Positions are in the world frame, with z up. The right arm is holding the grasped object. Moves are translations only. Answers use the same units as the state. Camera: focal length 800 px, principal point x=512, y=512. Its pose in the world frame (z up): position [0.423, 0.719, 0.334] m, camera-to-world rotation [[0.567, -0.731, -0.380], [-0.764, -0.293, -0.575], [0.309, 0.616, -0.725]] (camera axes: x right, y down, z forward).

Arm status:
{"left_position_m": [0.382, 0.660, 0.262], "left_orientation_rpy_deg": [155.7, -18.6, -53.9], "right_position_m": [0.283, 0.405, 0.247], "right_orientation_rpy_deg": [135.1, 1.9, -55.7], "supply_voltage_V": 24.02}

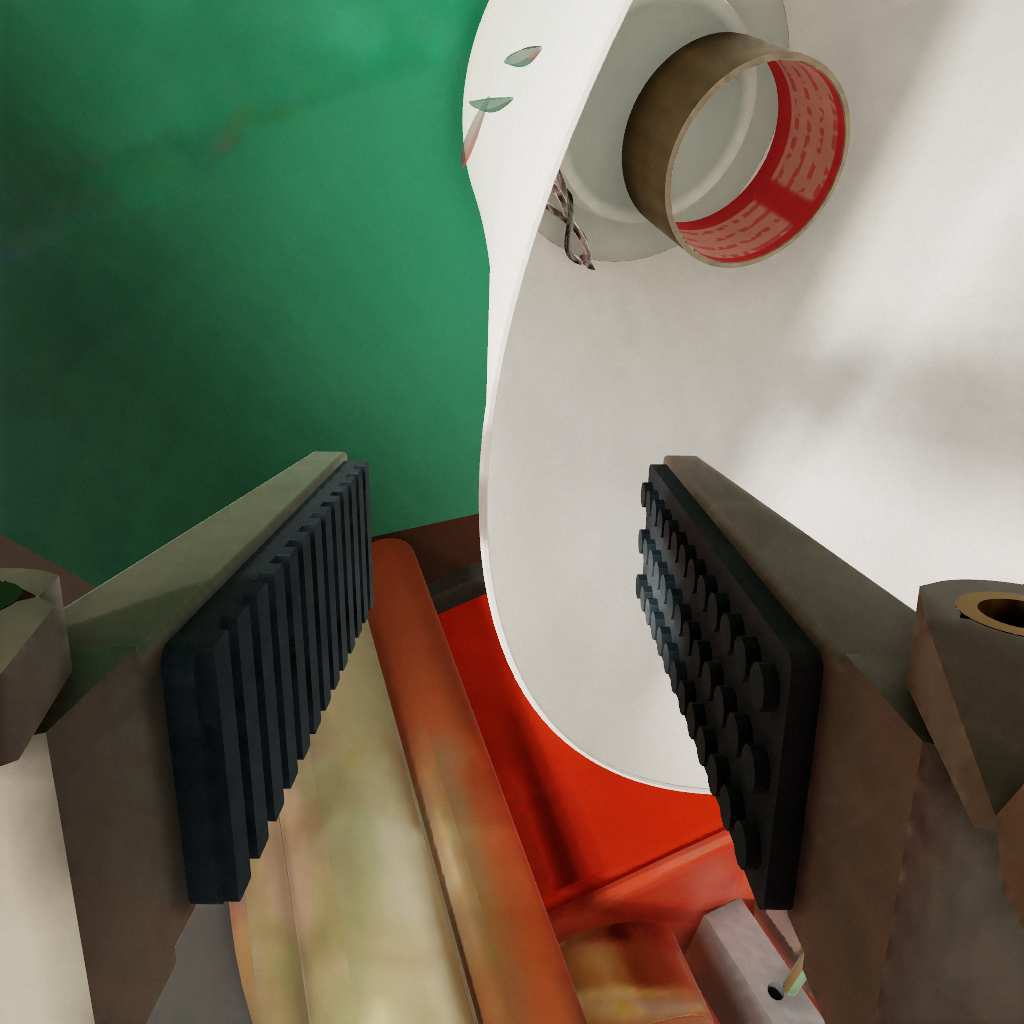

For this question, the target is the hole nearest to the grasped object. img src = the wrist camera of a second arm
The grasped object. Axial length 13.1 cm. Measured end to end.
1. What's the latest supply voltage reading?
24.02 V
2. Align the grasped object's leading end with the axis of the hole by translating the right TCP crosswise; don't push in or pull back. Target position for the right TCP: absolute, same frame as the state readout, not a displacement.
[0.281, 0.408, 0.244]
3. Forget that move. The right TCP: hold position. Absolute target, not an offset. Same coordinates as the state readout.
[0.283, 0.405, 0.247]
